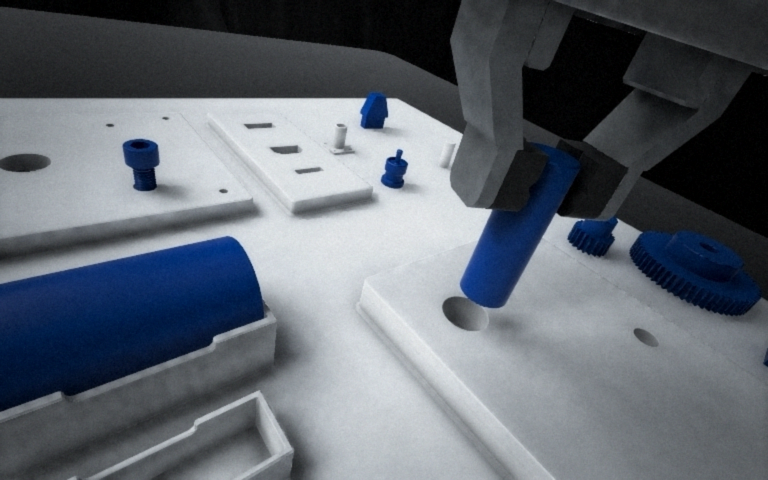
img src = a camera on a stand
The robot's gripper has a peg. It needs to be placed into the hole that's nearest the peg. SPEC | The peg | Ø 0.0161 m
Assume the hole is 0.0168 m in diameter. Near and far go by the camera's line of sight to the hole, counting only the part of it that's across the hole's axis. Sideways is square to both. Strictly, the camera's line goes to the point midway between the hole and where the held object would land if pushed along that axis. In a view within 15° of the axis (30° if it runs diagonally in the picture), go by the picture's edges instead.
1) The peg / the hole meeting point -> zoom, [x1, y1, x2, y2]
[330, 130, 610, 410]
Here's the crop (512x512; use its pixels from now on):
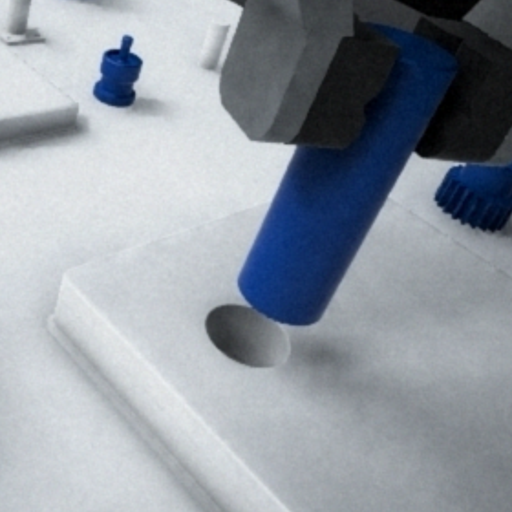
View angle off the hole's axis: 51°
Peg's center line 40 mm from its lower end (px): (377, 99)
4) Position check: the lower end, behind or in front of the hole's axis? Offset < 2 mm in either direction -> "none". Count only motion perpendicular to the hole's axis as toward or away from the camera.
In front
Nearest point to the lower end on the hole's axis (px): (271, 281)
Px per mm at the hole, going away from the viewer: 3.3
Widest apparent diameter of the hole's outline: 89 px
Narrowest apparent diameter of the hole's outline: 55 px
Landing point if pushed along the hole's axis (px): (254, 349)
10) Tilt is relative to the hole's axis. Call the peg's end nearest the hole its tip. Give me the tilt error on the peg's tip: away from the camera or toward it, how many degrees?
Toward the camera, 2°
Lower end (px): (279, 296)
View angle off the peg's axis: 56°
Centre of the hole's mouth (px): (247, 334)
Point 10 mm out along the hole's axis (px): (265, 296)
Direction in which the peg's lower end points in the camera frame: [-0.24, 0.81, 0.53]
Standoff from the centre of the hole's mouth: 14 mm
